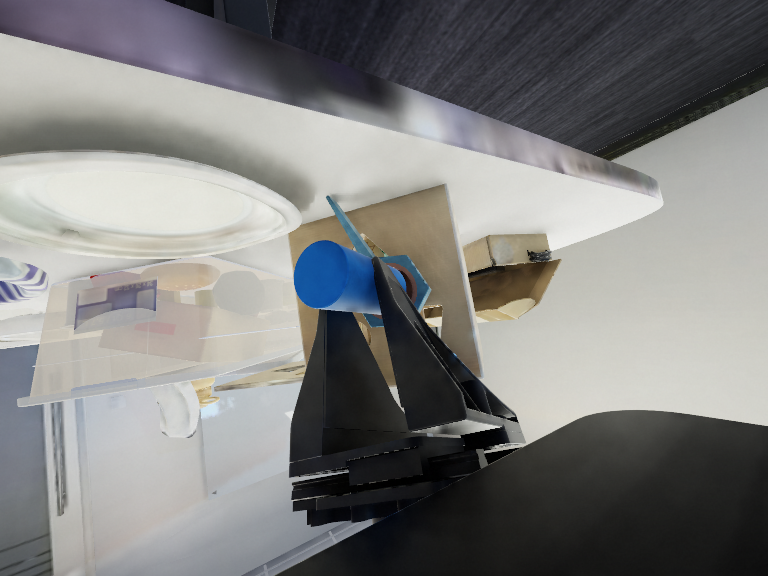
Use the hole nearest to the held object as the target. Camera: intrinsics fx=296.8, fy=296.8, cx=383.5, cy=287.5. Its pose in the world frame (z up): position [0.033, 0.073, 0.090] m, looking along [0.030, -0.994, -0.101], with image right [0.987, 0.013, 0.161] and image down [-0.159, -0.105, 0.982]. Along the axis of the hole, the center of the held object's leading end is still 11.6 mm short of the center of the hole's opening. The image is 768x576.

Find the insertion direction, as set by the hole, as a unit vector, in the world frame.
[0.26, -0.97, 0.00]

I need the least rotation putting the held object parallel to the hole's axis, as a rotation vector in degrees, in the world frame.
[6, 2, -12]

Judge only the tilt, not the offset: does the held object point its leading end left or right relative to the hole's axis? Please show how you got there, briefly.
Leading end at x=384, y=290
50 mm back along its center line: x=333, y=277
If it were straight, that would be at x=356, y=284
The difference has a component of 23.9 px left
At about 2.11 px/mm, that's 23.9 / 2.11 = 11.3 mm
Its back end leans asin(11.3 / 50) = 13° that way, so its leading end points right
Answer: right

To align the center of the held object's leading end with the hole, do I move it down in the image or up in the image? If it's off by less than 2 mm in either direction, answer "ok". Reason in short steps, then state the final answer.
Leading end at x=384, y=290, hole at x=388, y=291
Gap along the axis ≈ 11.6 mm
Pushed straight in, it lands at x=388, y=291
Its miss has a component of 0.0 px down in the image
Scale that way ≈ 1.57 px/mm
Offset = 0.0 / 1.57 = 0.0 mm
Answer: ok

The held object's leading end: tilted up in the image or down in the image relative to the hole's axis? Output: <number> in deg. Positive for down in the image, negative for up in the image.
4

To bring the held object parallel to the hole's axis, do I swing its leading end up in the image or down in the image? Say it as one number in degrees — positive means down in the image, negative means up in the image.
-4

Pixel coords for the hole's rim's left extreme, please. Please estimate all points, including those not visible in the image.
x=365, y=291

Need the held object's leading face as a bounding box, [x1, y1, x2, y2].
[363, 266, 406, 314]

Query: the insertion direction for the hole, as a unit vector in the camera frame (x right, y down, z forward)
[0.24, 0.06, 0.97]

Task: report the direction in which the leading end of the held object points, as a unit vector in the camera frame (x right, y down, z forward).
[0.45, 0.12, 0.88]
